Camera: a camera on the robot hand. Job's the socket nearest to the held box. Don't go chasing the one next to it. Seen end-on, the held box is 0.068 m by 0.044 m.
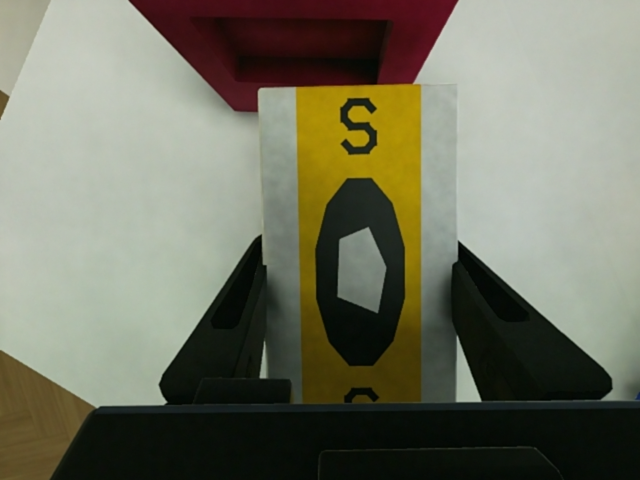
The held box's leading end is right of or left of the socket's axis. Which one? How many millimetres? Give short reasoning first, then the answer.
Leading end at (351, 110), socket at (298, 57)
Gap along the axis ≈ 22.2 mm
Pushed straight in, it lands at (355, 53)
Its miss has a component of 56.8 px right
Scale that way ≈ 2.41 px/mm
Offset = 56.8 / 2.41 = 23.6 mm
Answer: Right, 23.6 mm
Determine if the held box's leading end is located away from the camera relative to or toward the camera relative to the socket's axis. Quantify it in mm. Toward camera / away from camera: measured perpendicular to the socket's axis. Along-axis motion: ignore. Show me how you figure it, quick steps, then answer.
Leading end at (351, 110), socket at (298, 57)
Gap along the axis ≈ 22.2 mm
Pushed straight in, it lands at (355, 53)
Its miss has a component of 7.5 px toward the camera
Scale that way ≈ 1.37 px/mm
Offset = 7.5 / 1.37 = 5.5 mm
Answer: Toward, 5.5 mm
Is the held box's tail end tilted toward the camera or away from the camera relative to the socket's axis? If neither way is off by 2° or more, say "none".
none
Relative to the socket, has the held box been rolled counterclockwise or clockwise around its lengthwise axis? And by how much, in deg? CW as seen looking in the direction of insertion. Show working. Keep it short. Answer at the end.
Across its leading end, its midline runs from (269, 112) to (434, 108)
Matched to the socket, that would run from (270, 113) to (436, 106)
So it's rolled about 3° clockwise
Answer: Clockwise, 3°
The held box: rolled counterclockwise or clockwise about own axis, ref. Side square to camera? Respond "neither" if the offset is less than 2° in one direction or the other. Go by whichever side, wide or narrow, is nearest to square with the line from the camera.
Clockwise
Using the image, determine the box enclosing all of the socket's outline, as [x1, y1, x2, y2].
[187, 16, 394, 86]
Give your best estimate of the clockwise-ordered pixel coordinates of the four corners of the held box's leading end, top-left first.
(257, 86), (460, 81), (417, 126), (277, 129)
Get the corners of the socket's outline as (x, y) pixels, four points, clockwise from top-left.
(187, 16), (394, 19), (376, 86), (235, 81)
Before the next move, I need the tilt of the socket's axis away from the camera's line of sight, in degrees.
62°
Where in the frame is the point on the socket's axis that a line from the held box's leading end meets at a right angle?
(295, 111)
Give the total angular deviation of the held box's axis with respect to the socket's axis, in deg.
5°
